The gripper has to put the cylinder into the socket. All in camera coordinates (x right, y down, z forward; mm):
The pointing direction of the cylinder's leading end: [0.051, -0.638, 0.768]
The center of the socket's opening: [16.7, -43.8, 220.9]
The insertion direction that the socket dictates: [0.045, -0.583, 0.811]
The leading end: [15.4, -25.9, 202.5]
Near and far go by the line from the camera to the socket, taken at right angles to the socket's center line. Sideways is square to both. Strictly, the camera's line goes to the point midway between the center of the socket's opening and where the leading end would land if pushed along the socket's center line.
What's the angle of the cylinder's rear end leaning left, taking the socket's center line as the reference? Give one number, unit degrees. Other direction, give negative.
0.7
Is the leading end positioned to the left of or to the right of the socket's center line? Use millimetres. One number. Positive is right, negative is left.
-0.4
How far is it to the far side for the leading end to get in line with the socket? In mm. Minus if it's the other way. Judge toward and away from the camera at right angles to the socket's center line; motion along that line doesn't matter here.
-3.8
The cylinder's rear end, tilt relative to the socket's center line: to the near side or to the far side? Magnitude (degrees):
far side, 4.0 deg
